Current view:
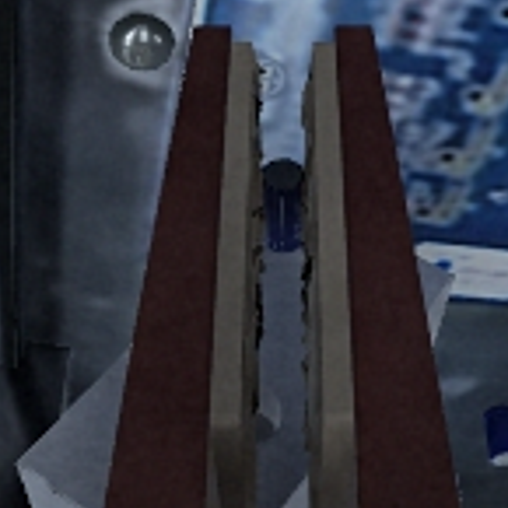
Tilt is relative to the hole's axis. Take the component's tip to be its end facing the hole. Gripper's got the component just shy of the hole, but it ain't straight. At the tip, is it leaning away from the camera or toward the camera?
Away
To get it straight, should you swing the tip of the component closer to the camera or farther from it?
closer
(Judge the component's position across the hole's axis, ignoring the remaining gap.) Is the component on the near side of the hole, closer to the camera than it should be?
No
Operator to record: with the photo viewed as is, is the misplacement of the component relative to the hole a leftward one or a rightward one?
Rightward
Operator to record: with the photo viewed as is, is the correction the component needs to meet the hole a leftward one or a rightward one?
Leftward
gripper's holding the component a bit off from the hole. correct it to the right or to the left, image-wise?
to the left
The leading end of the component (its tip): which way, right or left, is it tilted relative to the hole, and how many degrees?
Right, 4°
